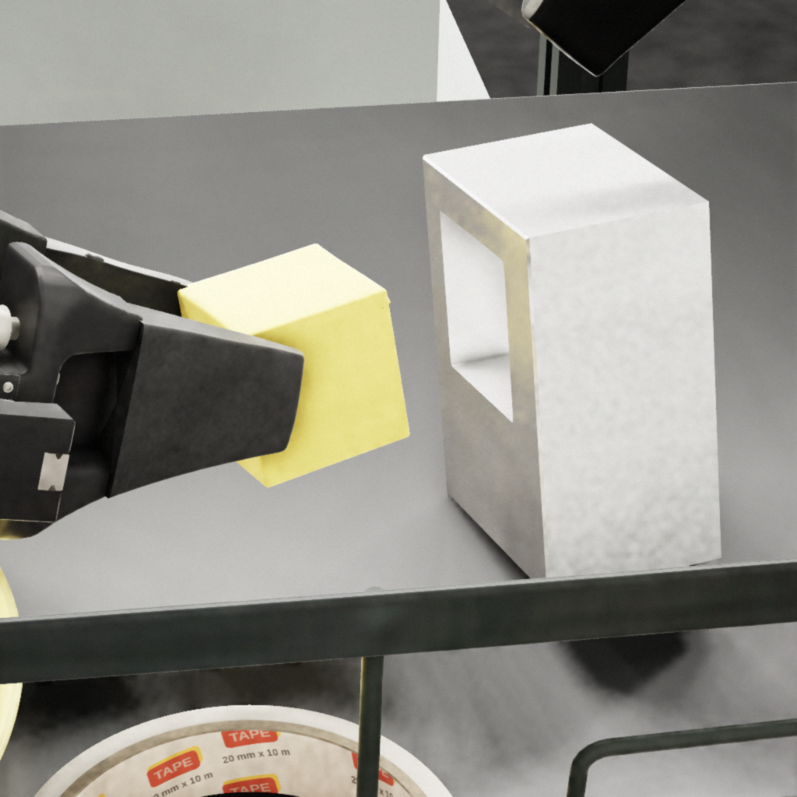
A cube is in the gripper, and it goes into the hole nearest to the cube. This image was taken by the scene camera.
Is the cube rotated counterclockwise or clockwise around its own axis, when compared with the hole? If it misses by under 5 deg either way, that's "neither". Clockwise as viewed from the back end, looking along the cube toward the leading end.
neither
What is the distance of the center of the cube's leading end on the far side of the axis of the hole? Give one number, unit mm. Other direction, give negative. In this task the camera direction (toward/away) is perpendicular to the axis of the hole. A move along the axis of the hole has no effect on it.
0
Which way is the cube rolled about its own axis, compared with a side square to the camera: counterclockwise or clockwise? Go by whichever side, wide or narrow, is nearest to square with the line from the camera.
Clockwise
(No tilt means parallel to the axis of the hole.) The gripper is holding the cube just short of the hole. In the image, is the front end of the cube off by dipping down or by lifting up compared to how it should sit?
up
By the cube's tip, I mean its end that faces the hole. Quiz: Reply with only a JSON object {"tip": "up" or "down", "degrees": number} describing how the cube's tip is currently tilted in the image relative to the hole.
{"tip": "up", "degrees": 7}
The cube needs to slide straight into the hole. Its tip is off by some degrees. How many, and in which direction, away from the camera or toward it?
4 degrees, away from the camera.
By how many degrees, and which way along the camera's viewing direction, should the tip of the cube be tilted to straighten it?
4° toward the camera
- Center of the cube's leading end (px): (364, 338)
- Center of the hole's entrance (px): (476, 315)
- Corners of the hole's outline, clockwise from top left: (439, 208), (503, 261), (513, 424), (450, 365)
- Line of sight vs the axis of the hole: 71 deg
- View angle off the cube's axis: 70 deg
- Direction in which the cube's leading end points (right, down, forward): [0.88, -0.31, 0.35]
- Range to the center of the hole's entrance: 66.1 cm
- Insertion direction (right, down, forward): [0.93, -0.20, 0.29]
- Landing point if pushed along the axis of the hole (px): (476, 314)
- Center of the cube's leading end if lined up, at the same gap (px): (364, 338)
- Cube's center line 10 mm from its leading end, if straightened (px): (320, 347)
